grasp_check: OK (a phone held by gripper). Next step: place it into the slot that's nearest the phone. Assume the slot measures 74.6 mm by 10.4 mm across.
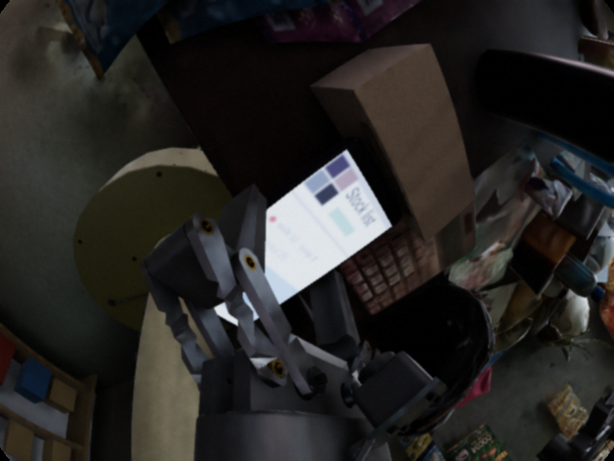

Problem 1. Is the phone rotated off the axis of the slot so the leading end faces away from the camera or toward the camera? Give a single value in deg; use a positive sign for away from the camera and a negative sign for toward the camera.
-3
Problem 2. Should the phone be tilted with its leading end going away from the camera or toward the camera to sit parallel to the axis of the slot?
Away
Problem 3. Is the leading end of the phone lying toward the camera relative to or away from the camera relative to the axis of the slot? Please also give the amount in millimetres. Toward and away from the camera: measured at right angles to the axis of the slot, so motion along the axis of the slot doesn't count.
Away, 8 mm
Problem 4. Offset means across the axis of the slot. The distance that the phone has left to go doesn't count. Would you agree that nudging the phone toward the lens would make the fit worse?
No
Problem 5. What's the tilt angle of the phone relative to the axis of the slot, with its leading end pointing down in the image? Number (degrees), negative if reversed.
1
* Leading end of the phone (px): (384, 178)
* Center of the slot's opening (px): (390, 174)
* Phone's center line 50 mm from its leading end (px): (319, 225)
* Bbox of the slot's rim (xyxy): [358, 120, 413, 218]
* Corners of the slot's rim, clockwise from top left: (358, 120), (368, 123), (413, 218), (404, 211)
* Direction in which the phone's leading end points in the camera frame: [0.80, -0.59, -0.16]
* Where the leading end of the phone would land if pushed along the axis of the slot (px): (386, 176)
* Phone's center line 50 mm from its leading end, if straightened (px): (320, 227)
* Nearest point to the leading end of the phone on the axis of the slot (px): (387, 176)
